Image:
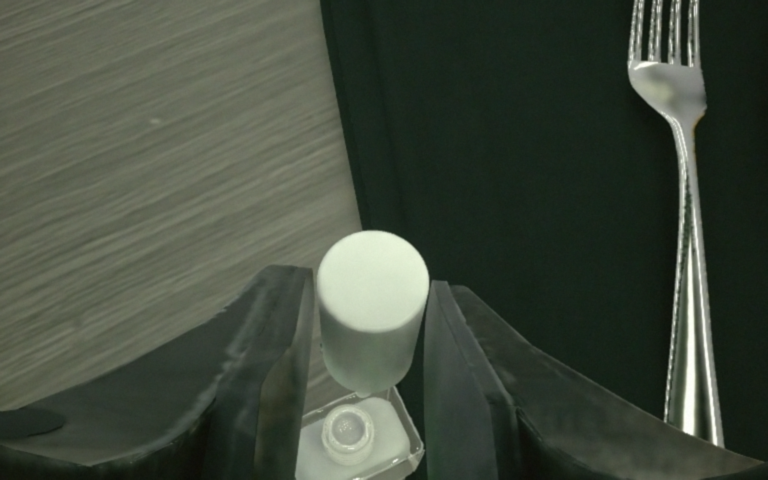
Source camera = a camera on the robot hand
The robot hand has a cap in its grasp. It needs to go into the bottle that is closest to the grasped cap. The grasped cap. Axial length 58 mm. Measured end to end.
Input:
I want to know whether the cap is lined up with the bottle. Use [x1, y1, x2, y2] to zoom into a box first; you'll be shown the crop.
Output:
[310, 340, 450, 480]
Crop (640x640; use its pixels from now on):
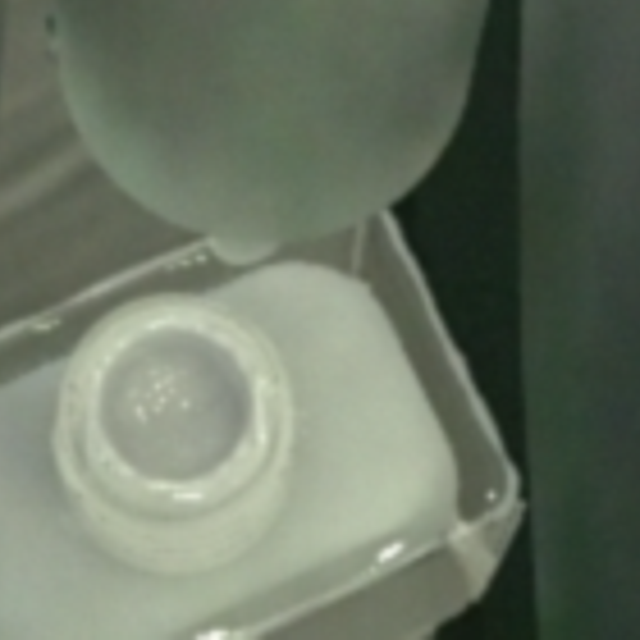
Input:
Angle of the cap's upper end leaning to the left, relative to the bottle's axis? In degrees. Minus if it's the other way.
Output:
-1
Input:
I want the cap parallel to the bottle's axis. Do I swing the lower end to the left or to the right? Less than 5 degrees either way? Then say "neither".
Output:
neither
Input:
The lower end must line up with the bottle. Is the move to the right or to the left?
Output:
Left
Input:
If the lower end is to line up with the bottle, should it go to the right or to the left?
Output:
Left
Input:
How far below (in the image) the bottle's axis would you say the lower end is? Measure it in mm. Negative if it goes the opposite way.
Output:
-3.1
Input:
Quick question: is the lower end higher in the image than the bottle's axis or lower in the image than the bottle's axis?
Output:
Higher
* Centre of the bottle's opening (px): (174,402)
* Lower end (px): (250,239)
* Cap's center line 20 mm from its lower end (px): (261,100)
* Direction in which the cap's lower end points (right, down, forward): [-0.04, 0.45, 0.89]
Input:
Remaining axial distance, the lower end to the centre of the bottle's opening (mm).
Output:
Hard to tell from nearly end-on: about 4 to 23 mm. A side view would settle it.
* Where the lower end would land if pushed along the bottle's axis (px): (248,340)
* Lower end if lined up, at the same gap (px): (169,306)
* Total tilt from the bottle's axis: 1 degree
